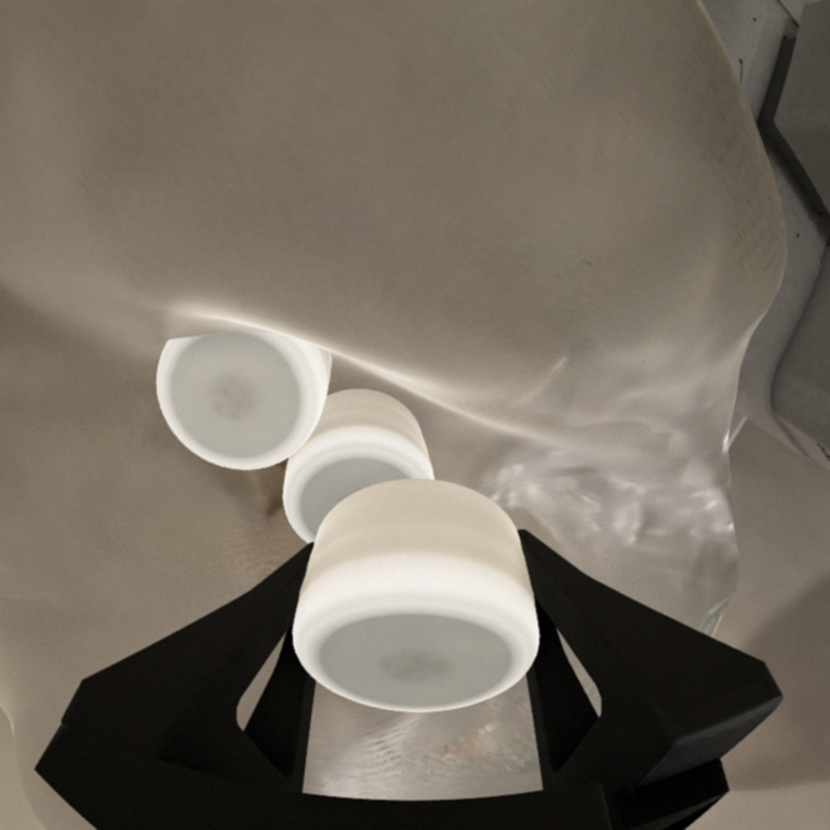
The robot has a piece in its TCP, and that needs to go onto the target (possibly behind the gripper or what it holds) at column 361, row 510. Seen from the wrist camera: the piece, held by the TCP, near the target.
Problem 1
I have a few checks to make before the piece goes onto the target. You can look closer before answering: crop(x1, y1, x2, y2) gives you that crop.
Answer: crop(160, 270, 660, 770)
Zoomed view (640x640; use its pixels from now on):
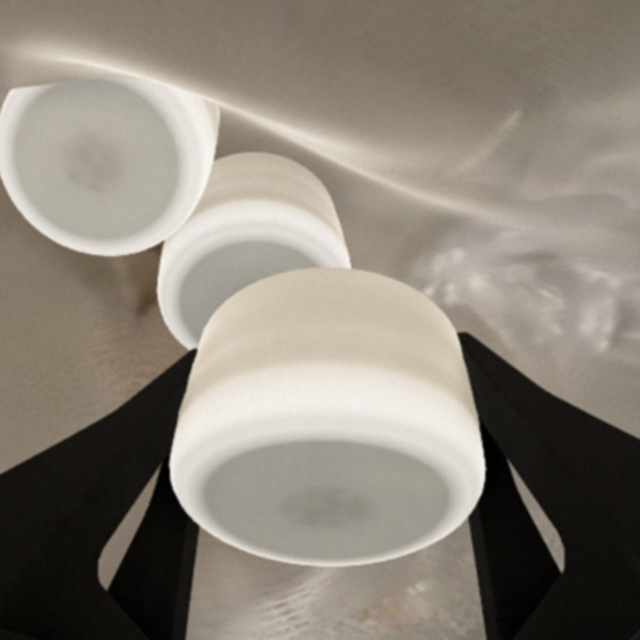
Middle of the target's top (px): (257, 307)
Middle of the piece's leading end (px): (329, 375)
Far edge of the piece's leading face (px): (335, 451)
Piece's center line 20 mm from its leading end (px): (327, 454)
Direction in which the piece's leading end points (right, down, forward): [0.02, -0.44, 0.90]
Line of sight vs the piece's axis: 46°
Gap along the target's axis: 33.7 mm
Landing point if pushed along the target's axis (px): (310, 279)
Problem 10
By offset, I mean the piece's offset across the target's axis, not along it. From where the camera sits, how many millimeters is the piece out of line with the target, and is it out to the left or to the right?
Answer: 14.2 mm, to the right
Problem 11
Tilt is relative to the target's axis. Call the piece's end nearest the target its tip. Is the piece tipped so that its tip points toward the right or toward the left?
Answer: Its tip points toward the right.
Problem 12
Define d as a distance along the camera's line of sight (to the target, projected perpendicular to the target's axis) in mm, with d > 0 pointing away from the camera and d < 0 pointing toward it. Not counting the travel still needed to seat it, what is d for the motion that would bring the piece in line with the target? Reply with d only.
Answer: 6.9
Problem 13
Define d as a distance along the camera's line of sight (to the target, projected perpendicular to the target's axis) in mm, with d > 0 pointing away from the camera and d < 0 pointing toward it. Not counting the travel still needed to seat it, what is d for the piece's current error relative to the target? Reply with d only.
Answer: -6.9
